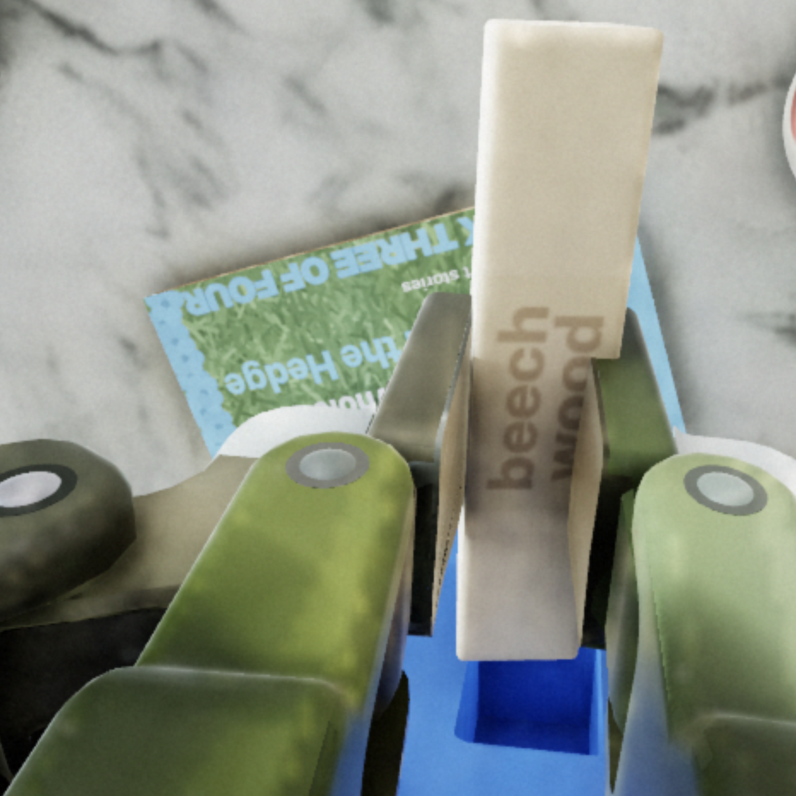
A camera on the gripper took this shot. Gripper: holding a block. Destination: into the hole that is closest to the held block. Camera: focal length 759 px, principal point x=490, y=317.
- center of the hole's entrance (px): x=534, y=665
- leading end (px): x=511, y=591
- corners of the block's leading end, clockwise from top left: x=457, y=533, x=555, y=533, x=578, y=663, x=456, y=664
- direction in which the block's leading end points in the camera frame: [-0.03, 0.92, 0.38]
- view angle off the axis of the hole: 48 degrees
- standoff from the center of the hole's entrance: 12 mm
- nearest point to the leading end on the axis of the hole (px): x=537, y=593
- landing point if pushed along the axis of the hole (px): x=508, y=664
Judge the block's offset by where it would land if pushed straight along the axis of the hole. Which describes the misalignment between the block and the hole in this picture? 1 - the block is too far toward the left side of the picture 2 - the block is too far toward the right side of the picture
1
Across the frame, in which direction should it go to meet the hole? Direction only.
right
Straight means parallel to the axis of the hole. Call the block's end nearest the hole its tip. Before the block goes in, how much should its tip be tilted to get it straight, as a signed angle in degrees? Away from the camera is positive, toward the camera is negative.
-5°
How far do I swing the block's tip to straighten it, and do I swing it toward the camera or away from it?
5°, toward the camera
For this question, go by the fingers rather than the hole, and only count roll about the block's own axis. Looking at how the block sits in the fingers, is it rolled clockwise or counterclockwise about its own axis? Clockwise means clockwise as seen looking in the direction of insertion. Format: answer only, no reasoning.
counterclockwise
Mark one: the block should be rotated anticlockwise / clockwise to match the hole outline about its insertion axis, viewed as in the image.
clockwise
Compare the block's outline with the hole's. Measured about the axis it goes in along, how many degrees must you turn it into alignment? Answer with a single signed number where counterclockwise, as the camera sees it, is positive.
-9 degrees
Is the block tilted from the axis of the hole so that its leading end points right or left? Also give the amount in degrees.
left, 1 degree
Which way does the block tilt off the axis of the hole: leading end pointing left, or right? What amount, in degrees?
left, 1 degree
